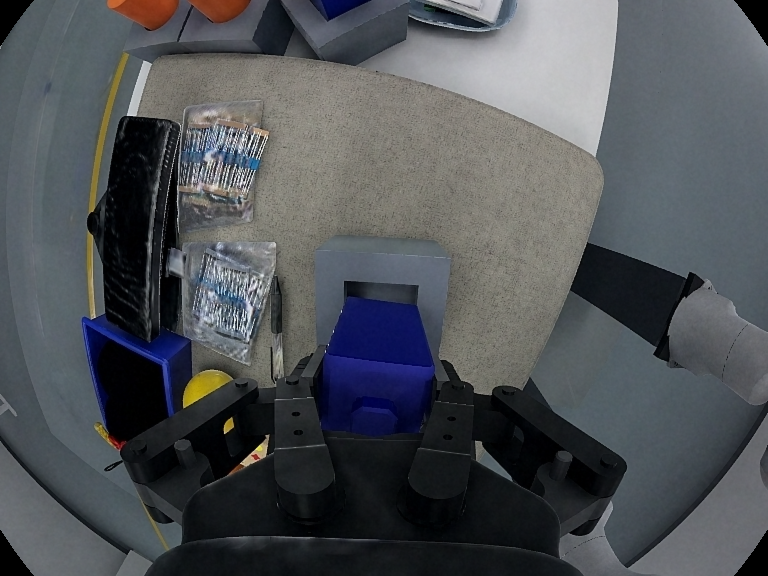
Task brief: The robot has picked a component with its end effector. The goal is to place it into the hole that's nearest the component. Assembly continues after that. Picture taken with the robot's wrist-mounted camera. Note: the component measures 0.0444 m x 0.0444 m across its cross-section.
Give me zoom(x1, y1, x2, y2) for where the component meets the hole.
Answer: zoom(210, 180, 510, 480)
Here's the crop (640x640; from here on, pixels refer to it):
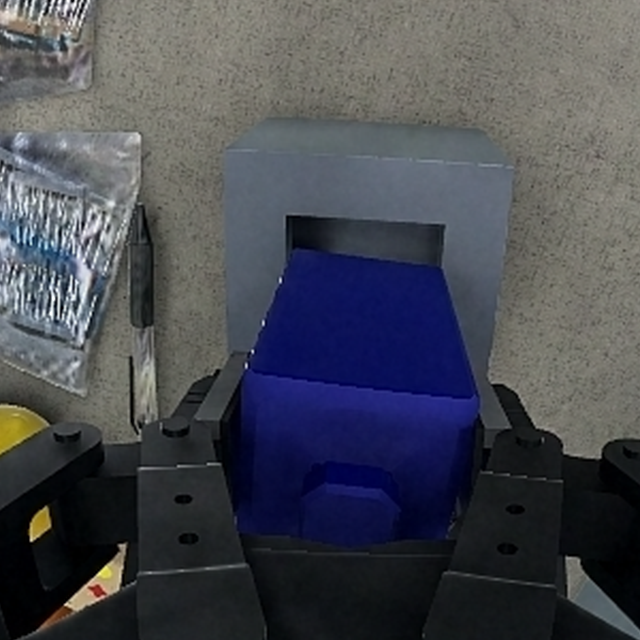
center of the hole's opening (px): (361, 293)
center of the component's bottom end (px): (358, 326)
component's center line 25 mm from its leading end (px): (356, 363)
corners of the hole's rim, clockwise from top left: (285, 213), (446, 223), (431, 366), (283, 356)
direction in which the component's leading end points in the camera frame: [0.01, -0.26, 0.96]
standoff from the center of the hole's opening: 0.0142 m
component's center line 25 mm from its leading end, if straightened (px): (355, 366)
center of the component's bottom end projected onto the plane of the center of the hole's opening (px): (360, 307)
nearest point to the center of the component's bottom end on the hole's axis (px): (359, 311)

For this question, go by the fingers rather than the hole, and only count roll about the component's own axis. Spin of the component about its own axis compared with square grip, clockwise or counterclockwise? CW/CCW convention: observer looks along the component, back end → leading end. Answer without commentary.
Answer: clockwise

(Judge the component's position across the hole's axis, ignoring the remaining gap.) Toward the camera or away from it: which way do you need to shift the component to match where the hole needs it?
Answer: Toward

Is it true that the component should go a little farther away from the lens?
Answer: No

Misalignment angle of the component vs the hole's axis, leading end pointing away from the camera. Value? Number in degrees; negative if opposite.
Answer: 2

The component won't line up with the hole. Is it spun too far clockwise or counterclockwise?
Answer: It's spun 4° too far clockwise.

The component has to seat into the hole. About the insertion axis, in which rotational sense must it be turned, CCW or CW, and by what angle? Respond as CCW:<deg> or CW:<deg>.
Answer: CCW:4
